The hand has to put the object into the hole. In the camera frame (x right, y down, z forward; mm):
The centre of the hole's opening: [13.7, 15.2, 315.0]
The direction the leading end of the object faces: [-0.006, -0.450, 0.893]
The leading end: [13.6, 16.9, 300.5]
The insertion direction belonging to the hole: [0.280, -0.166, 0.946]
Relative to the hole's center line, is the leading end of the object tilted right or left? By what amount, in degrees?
Left, 16°
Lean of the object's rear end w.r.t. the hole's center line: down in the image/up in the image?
Down
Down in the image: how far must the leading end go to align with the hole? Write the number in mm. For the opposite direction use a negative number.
0.8
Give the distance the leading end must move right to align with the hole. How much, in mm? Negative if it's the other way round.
-4.0
